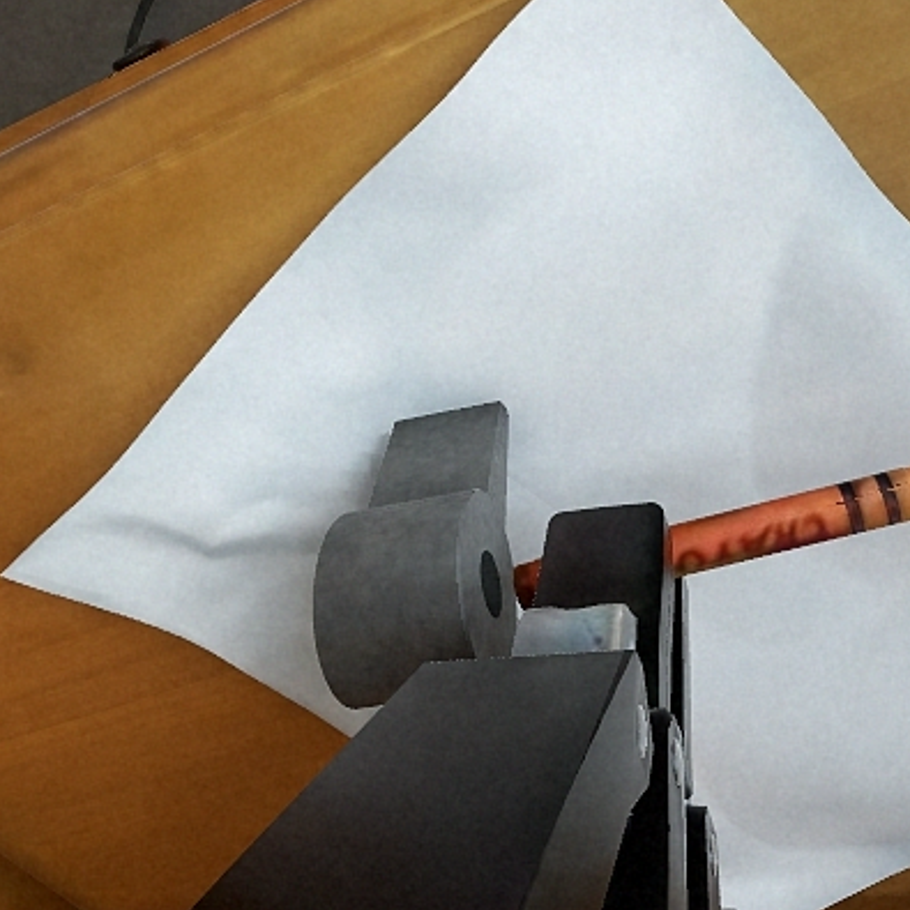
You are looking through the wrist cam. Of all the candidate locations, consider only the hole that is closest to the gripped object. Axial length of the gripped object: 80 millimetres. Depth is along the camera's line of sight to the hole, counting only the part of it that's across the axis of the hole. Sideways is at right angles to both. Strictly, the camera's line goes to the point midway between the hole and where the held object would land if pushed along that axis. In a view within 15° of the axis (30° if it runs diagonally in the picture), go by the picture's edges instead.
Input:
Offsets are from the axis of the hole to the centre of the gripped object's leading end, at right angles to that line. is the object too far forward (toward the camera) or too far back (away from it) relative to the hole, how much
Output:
too far back, 3.7 mm
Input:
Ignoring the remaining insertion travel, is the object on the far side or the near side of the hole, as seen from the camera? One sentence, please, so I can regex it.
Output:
It is on the far side.
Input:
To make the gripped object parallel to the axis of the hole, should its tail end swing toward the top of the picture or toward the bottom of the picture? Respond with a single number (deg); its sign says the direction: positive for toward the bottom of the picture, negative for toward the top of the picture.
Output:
4
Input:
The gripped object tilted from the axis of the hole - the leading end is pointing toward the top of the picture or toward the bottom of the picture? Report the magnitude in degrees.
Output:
Down, 4°
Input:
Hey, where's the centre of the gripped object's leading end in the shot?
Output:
(519, 589)
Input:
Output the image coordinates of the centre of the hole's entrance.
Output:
(491, 583)
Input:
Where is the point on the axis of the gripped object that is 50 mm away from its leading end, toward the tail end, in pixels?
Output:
(783, 524)
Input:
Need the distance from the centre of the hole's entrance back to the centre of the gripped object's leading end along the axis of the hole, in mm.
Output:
4.2 mm
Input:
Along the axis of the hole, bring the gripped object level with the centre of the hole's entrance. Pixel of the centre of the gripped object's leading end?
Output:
(498, 593)
